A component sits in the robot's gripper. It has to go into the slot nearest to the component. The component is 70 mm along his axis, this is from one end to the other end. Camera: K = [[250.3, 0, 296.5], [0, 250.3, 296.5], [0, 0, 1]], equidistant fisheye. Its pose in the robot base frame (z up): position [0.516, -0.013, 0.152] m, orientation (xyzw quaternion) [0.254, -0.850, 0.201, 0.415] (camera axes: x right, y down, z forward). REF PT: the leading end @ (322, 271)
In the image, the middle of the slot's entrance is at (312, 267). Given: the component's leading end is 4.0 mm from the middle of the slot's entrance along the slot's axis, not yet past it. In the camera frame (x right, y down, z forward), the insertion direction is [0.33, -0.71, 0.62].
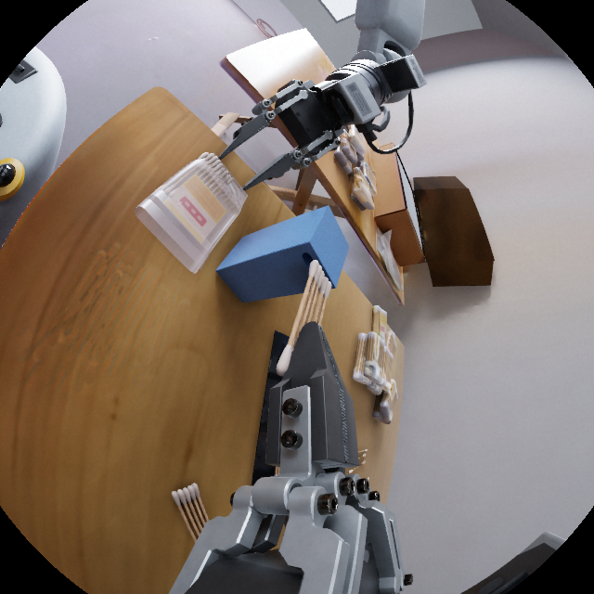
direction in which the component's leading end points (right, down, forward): [0.24, -0.70, 0.67]
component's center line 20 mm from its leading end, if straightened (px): (312, 297)
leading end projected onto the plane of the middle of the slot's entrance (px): (323, 267)
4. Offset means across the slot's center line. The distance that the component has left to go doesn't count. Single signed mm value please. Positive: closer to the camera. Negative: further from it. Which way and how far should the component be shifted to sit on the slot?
-3.4
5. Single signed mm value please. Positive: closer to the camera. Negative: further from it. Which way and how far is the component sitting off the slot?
3.4
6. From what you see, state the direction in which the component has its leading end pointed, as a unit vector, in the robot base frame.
[-0.11, -0.99, -0.10]
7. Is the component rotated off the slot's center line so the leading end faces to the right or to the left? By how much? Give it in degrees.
4° left
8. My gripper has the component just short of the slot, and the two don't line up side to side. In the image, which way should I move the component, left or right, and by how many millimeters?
Left, 6.3 mm
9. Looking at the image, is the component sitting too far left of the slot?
No
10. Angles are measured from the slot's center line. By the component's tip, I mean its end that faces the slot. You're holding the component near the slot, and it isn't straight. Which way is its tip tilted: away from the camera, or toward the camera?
away
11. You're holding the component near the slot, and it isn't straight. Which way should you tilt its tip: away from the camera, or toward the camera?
toward
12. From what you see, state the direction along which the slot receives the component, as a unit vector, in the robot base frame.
[-0.12, -0.99, 0.00]
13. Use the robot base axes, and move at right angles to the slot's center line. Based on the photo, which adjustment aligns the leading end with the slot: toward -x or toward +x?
+x
